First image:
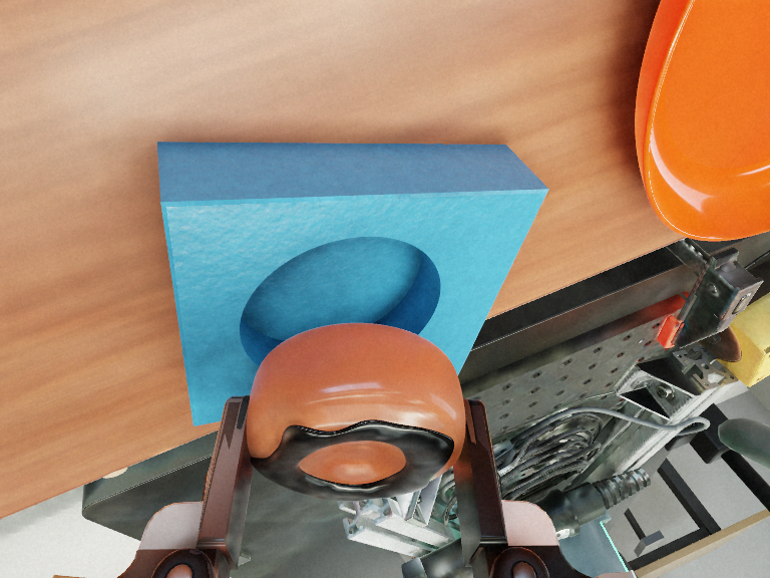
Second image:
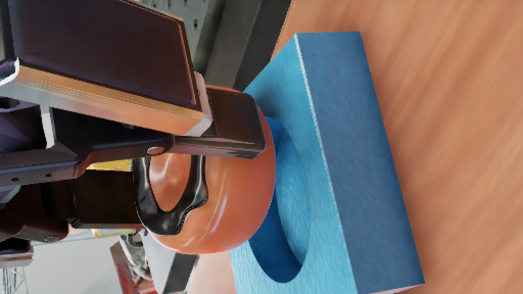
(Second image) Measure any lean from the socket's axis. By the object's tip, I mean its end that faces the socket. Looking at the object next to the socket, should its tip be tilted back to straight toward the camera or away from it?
Its tip should be tilted back toward the camera.
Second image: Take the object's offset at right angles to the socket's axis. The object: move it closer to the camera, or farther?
Closer
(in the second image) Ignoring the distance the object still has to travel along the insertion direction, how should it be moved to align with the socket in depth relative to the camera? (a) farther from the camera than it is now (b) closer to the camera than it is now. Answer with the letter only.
b
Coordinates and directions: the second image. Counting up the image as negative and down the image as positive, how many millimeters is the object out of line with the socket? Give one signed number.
-12.8 mm
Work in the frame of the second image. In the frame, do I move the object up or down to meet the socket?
down
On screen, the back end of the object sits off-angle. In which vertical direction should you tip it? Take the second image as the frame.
Down
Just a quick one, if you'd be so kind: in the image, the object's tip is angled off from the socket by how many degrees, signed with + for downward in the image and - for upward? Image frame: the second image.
+6°
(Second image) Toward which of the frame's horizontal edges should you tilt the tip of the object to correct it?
Toward the top edge
